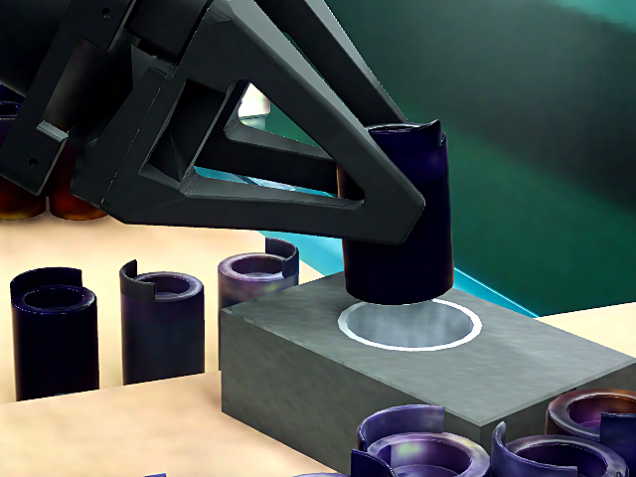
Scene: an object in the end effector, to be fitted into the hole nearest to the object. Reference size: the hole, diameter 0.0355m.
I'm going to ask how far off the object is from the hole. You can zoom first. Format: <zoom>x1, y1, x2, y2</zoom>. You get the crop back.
<zoom>190, 20, 550, 380</zoom>
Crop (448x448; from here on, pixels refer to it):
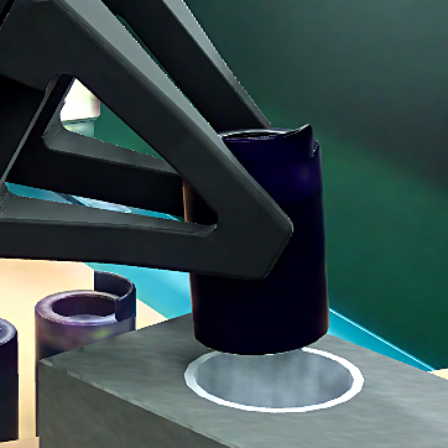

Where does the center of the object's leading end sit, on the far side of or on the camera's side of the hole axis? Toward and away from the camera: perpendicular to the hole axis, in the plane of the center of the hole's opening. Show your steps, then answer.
Leading end at [261, 330], hole at [273, 377]
Gap along the axis ≈ 9.9 mm
Pushed straight in, it lands at [260, 371]
Its miss has a component of 4.7 px away from the camera
Scale that way ≈ 1.69 px/mm
Offset = 4.7 / 1.69 = 2.8 mm
So: Far side

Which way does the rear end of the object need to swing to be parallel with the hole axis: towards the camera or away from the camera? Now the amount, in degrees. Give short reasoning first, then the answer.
Leading end at [261, 330]
30 mm back along its center line: [253, 204]
If it were straight, that would be at [265, 203]
The difference has a component of 0.6 px towards the camera
At about 1.41 px/mm, that's 0.6 / 1.41 = 0.4 mm
Its rear end leans asin(0.4 / 30) = 1° that way, so its leading end points away from the camera
So: Away, 1°
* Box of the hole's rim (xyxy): [194, 347, 352, 408]
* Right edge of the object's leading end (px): [329, 327]
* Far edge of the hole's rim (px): [274, 347]
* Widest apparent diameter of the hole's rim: 158 px
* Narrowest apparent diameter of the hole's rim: 60 px
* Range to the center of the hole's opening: 51.6 cm
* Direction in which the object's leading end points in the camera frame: [0.07, 0.94, 0.35]
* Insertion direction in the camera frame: [-0.01, 0.94, 0.34]
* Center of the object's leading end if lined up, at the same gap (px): [275, 335]
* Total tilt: 5°
